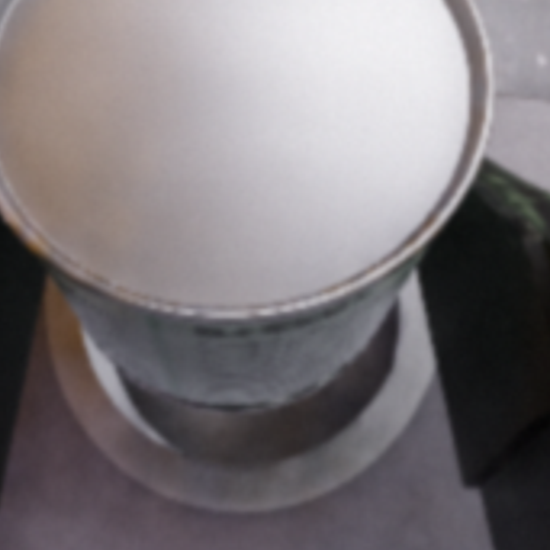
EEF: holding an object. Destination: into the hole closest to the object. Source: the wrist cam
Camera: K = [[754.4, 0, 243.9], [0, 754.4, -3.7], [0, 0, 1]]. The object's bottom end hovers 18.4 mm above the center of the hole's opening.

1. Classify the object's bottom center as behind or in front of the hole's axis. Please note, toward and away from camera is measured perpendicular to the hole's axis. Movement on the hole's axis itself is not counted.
Behind
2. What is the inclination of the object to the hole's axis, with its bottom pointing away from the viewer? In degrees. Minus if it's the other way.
-1
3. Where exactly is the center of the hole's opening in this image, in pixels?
(242,271)
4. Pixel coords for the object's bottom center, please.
(232,223)
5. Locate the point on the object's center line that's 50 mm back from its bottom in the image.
(230,100)
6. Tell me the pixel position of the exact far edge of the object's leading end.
(187,84)
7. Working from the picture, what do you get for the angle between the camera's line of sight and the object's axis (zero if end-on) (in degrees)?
20°
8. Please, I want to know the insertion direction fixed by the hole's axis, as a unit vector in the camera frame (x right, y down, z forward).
[0.08, 0.56, 0.83]
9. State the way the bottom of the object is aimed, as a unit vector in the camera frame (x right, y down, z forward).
[-0.01, 0.60, 0.80]
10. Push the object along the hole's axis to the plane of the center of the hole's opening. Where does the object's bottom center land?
(240,249)
